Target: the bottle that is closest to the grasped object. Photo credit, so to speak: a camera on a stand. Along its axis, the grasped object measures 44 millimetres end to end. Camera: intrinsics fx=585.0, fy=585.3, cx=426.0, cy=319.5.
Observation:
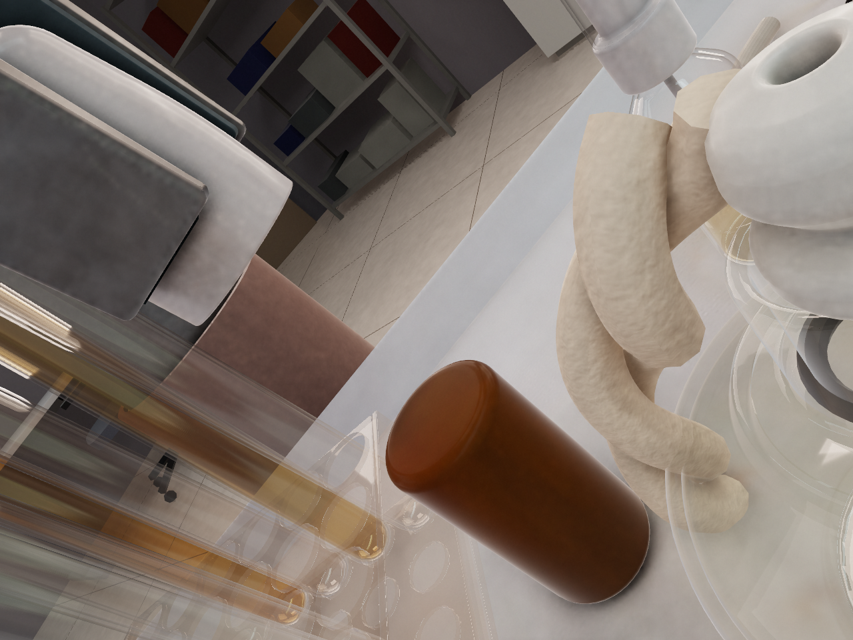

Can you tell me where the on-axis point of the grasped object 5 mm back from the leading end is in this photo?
[219, 236]

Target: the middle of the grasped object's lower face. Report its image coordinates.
[245, 253]

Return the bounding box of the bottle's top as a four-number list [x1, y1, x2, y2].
[382, 358, 486, 482]

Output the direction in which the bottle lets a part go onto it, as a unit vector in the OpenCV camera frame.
[0.69, 0.59, 0.42]

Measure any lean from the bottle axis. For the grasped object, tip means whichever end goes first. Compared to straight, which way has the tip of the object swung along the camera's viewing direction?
Toward the camera

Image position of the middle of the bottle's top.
[431, 417]

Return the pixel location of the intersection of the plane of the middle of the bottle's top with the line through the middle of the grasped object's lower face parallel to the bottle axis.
[443, 406]

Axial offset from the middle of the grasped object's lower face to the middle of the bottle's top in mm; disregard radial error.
50.2 mm

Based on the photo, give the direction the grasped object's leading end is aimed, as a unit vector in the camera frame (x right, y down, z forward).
[0.77, 0.51, 0.38]

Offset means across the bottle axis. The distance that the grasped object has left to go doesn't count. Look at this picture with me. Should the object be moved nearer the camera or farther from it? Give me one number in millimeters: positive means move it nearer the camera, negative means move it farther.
-1.4 mm

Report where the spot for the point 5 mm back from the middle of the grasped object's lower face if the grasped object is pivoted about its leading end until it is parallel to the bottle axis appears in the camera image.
[220, 234]

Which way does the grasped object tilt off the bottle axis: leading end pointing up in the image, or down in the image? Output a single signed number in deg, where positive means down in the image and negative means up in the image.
-6

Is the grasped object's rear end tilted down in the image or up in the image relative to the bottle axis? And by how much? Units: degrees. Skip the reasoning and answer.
down, 6 deg
